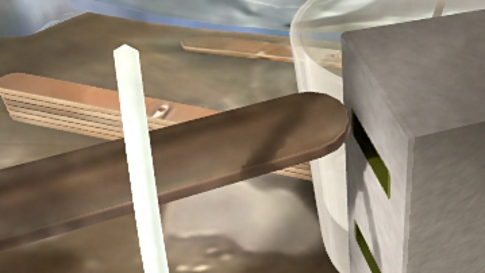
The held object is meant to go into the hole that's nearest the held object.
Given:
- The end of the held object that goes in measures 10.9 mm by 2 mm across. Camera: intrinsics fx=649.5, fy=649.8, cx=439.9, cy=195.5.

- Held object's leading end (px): (347, 113)
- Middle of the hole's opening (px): (369, 152)
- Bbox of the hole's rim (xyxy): [352, 110, 388, 196]
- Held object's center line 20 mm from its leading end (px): (191, 156)
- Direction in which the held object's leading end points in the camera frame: [0.91, -0.30, 0.30]
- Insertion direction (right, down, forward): [0.91, -0.24, 0.35]
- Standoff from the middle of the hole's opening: 1 mm
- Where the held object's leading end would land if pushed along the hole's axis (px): (358, 111)
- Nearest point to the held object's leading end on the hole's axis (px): (359, 154)
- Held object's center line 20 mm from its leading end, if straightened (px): (188, 146)

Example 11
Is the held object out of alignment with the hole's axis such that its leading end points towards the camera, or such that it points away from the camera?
Towards

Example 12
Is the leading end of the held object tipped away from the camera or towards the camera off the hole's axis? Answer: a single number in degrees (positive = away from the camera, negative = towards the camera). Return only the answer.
-2.7

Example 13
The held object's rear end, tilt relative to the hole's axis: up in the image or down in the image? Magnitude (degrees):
3.3° down

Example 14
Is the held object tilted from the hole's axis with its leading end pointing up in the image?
Yes

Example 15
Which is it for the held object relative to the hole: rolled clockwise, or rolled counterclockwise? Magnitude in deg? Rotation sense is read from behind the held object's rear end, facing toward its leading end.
6.7° clockwise

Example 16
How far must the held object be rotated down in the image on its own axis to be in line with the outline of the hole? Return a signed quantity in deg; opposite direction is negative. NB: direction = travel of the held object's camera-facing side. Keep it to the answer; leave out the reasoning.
-6.7

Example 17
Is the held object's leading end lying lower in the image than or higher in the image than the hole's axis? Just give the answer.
Higher

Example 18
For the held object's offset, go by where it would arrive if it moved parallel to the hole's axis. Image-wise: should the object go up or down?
Down
